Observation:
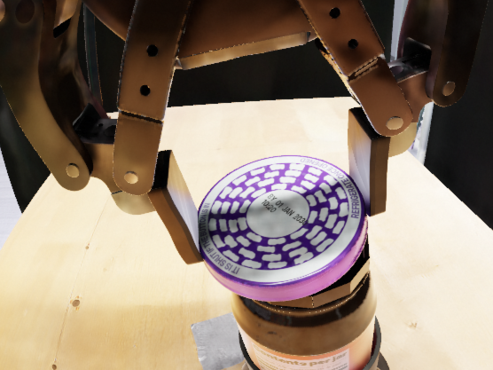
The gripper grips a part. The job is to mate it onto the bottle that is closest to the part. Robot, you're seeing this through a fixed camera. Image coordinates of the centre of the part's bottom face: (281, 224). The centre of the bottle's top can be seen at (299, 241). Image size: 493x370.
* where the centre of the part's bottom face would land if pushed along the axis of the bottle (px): (283, 249)

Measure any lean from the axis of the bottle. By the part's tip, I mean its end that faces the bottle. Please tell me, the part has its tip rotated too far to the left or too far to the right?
Too far to the right.

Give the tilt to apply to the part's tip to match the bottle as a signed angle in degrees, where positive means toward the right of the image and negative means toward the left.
-7°
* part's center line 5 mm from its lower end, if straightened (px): (280, 214)
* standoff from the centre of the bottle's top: 13.2 mm

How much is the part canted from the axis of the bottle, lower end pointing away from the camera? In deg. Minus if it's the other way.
+10

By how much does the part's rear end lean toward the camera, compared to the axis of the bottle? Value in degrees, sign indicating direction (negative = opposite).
+10

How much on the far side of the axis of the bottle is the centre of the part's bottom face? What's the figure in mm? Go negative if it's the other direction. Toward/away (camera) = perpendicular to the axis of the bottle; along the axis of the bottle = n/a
-4.5

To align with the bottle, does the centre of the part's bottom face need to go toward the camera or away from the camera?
away

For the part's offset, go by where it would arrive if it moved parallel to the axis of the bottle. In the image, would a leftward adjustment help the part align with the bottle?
No

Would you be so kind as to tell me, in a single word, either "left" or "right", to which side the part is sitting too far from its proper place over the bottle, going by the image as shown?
left
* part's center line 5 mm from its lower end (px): (278, 216)
